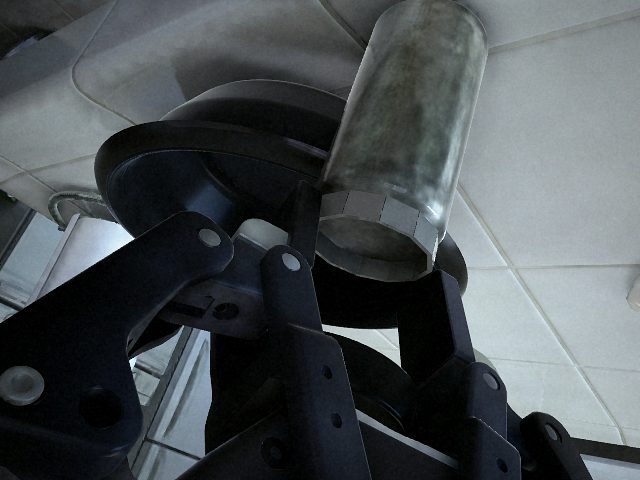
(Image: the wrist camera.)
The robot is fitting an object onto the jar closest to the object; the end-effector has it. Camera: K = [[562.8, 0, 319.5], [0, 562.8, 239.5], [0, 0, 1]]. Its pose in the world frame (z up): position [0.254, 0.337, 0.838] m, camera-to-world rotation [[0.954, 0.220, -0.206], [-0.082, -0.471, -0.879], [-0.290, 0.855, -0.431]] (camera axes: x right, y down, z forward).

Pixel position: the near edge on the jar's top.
(376, 219)

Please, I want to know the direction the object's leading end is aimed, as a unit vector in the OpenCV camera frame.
[0.29, -0.74, 0.60]

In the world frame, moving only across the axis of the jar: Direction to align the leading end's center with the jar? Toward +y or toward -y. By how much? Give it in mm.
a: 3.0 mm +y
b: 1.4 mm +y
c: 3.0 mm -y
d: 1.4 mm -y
c

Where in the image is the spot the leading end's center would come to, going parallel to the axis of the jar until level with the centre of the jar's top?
(368, 246)

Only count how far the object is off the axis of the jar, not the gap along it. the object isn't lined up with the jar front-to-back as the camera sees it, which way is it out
forward, toward the camera

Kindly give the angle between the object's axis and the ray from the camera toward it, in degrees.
65

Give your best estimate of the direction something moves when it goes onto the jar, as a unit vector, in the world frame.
[0.00, 0.00, -1.00]

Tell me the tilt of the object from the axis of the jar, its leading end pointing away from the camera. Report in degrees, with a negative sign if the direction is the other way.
12

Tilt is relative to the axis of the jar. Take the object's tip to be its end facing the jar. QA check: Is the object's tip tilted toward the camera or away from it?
The tip is tilted 12° away from the camera.

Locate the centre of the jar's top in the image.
(366, 251)

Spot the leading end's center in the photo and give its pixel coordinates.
(330, 376)

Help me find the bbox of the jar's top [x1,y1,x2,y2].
[304, 214, 432, 282]

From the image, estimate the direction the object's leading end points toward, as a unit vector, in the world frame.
[-0.01, -0.20, -0.98]

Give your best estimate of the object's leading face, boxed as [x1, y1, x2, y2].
[249, 326, 417, 417]
